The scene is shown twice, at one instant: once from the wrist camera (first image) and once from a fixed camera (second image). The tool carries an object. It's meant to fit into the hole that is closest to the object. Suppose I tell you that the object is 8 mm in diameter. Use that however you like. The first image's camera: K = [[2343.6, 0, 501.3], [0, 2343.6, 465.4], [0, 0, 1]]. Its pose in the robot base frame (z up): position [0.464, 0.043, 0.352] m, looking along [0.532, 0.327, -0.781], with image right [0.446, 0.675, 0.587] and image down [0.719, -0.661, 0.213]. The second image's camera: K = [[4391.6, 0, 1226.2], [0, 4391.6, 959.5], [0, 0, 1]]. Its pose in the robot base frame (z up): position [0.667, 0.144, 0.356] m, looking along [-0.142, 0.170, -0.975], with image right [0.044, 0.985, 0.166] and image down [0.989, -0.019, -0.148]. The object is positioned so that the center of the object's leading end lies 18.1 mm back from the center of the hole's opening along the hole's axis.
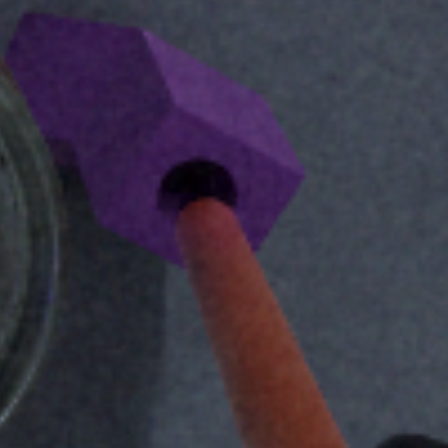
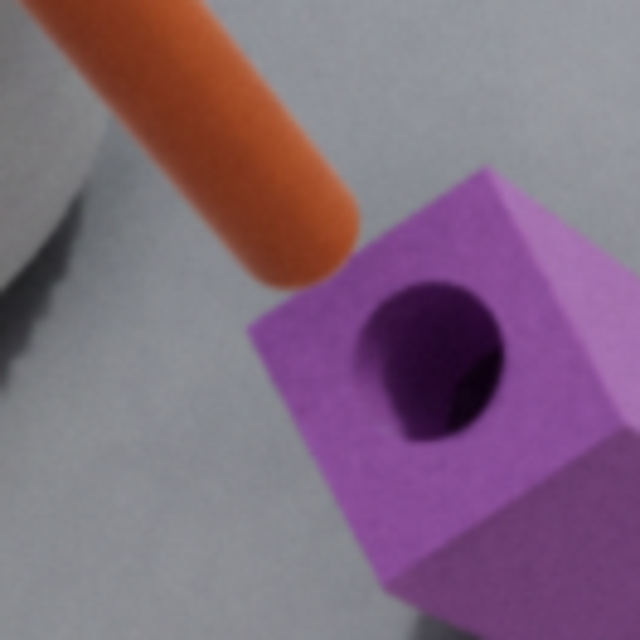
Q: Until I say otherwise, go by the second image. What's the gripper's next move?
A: Swing the object's back end 13° toward the bottom of the picture, pivoting on its leading end. Move the object 3 mm toward the bottom of the picture. Then guide it straight in.
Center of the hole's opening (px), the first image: (197, 196)
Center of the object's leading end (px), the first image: (206, 229)
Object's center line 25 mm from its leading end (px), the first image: (221, 266)
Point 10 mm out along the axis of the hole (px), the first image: (209, 224)
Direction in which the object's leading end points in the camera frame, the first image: [-0.19, -0.27, 0.95]
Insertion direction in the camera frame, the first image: [-0.26, -0.46, 0.85]
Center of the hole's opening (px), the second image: (427, 361)
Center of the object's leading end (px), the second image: (300, 234)
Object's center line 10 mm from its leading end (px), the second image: (231, 148)
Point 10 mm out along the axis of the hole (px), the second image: (359, 320)
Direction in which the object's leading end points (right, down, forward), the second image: [0.21, 0.35, 0.91]
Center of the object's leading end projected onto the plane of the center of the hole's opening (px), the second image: (427, 315)
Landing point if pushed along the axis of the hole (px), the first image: (185, 177)
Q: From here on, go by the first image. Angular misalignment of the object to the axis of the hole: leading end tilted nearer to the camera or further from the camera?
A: Further
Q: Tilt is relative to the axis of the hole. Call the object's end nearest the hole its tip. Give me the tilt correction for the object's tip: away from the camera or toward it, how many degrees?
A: Toward the camera, 13°
